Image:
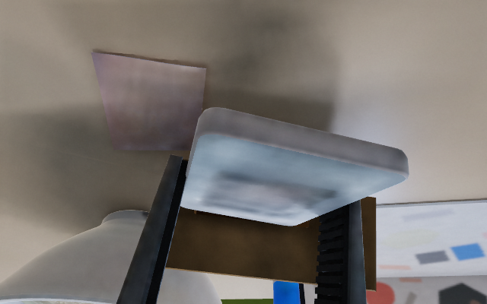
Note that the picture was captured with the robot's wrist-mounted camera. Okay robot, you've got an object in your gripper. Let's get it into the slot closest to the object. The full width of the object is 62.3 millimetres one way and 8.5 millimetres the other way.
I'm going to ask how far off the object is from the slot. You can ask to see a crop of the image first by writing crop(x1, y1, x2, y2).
crop(130, 40, 380, 290)
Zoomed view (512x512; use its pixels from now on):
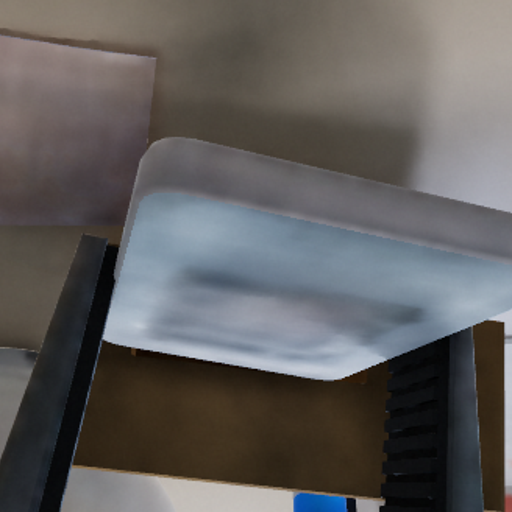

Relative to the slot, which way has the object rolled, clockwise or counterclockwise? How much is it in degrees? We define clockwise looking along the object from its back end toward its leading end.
2° clockwise

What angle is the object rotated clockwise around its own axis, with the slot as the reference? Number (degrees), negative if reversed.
+2

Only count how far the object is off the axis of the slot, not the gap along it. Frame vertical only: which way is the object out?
Toward the top

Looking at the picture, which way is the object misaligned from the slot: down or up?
Up

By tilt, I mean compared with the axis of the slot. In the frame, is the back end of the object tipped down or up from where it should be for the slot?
up

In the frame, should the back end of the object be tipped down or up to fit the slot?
down

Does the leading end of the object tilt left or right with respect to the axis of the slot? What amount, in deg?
7° left

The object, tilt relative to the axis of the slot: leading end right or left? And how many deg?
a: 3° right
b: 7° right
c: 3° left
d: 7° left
d
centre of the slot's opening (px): (252, 352)
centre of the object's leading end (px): (221, 347)
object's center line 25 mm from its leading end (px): (246, 325)
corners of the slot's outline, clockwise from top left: (135, 319), (368, 349), (366, 384), (130, 355)
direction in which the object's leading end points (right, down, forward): [-0.24, 0.36, 0.90]
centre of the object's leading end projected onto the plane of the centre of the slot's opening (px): (219, 349)
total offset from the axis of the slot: 0.0086 m
